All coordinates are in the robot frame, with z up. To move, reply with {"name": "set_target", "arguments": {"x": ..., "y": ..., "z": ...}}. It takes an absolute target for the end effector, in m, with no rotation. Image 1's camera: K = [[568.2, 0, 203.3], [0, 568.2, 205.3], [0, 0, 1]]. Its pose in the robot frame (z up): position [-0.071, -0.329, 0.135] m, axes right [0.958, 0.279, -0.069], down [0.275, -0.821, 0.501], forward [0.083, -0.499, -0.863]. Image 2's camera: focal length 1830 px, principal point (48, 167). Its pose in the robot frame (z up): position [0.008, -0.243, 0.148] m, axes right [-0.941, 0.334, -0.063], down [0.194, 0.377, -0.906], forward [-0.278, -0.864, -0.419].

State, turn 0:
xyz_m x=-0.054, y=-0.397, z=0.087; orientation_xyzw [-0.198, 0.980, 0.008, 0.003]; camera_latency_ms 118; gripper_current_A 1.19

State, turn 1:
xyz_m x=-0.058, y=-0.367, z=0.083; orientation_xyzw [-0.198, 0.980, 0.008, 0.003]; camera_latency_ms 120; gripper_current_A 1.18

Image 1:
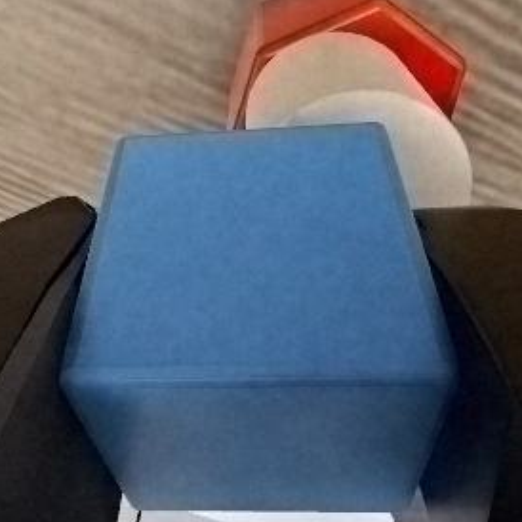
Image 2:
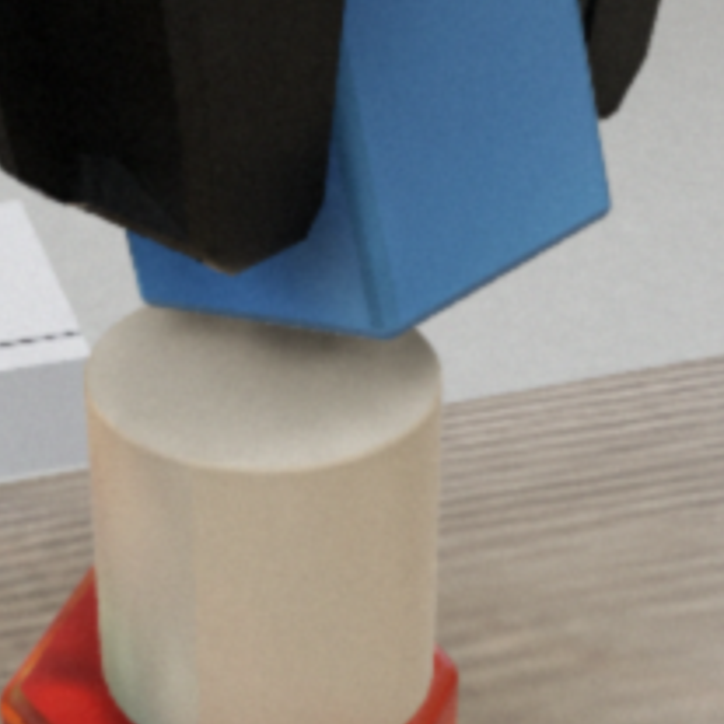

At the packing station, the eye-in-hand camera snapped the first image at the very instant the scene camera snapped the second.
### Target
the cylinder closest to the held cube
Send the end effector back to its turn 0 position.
{"name": "set_target", "arguments": {"x": -0.054, "y": -0.397, "z": 0.087}}

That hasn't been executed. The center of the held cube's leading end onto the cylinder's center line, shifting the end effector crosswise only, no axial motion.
{"name": "set_target", "arguments": {"x": -0.045, "y": -0.363, "z": 0.083}}

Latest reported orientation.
[-0.198, 0.980, 0.008, 0.003]

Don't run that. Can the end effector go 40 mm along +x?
{"name": "set_target", "arguments": {"x": -0.018, "y": -0.367, "z": 0.083}}
